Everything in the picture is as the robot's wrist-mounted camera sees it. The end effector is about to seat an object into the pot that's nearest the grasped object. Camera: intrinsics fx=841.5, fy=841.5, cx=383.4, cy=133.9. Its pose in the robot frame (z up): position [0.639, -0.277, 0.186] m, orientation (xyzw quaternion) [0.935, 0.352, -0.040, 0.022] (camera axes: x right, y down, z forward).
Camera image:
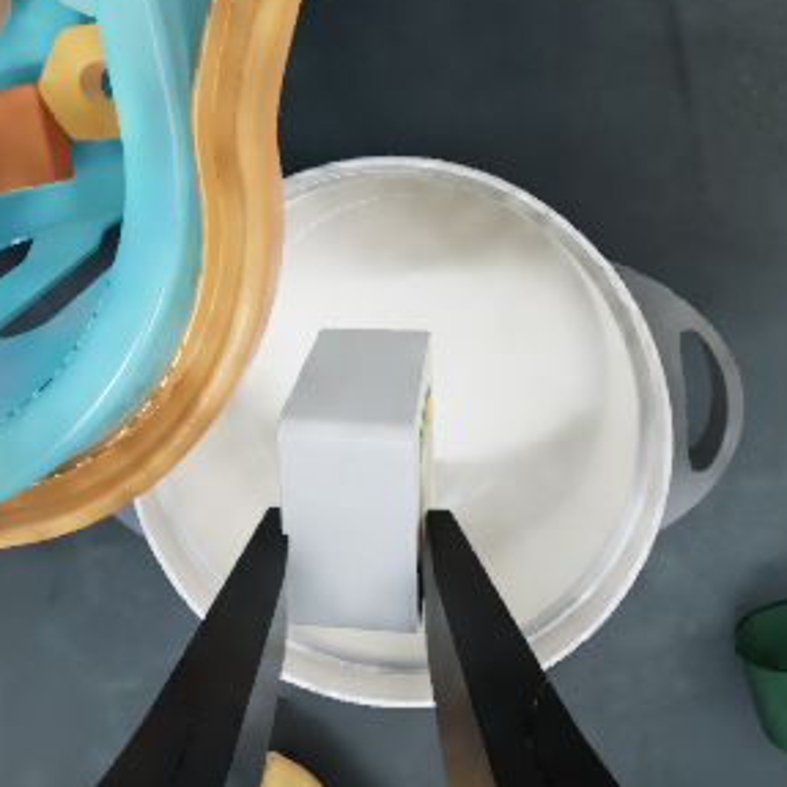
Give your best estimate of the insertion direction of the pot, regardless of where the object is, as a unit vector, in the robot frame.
[0.00, 0.00, -1.00]
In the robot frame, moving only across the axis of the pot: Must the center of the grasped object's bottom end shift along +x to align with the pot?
yes
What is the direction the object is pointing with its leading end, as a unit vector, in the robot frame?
[-0.10, 0.17, -0.98]
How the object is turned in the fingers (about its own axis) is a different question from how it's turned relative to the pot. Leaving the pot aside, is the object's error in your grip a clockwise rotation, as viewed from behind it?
No
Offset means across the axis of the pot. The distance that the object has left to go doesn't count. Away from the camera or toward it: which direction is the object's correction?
Away from the camera.
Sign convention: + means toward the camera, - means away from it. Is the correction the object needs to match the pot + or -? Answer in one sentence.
The correction is -.
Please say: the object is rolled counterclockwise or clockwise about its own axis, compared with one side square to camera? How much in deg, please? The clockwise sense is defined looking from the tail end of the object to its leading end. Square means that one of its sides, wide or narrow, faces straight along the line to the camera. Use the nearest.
15° counterclockwise
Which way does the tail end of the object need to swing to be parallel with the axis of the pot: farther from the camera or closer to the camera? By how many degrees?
11° closer
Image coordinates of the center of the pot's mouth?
x=389, y=433
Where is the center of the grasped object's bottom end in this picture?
x=379, y=411
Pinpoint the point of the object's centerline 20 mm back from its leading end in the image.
x=364, y=472
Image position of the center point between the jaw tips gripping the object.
x=348, y=528
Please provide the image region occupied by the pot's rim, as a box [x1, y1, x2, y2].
[129, 166, 664, 699]
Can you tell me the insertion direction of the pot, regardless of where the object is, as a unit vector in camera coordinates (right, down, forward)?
[0.09, -0.01, 1.00]
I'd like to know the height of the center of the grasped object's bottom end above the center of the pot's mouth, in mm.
10
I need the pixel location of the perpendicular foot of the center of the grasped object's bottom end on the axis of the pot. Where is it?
x=384, y=452
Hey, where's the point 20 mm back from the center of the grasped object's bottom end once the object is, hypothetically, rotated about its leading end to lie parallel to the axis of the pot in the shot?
x=368, y=451
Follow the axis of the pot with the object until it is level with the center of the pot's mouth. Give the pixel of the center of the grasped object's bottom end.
x=384, y=395
